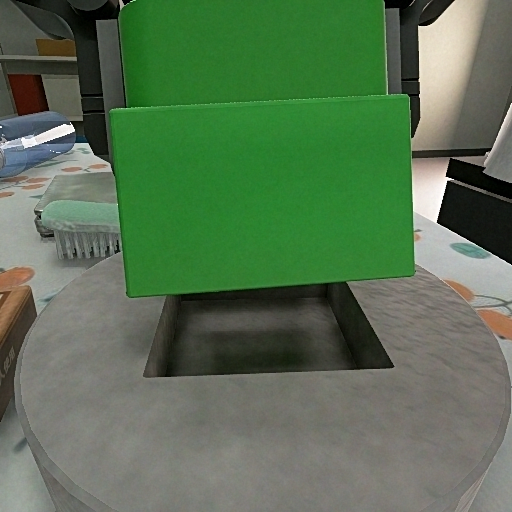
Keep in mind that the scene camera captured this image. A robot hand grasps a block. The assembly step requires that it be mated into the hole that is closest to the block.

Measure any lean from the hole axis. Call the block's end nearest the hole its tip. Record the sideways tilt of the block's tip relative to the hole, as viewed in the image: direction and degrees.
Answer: Right, 5°
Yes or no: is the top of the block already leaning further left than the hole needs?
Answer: yes
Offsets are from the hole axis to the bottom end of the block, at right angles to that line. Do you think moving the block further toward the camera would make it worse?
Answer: Yes
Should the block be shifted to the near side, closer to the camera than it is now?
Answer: No
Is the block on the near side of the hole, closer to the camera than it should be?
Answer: Yes
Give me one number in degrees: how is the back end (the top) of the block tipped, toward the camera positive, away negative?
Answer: -22°
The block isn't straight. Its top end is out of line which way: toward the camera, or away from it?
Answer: away
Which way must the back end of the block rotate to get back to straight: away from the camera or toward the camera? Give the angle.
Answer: Toward the camera, 22°
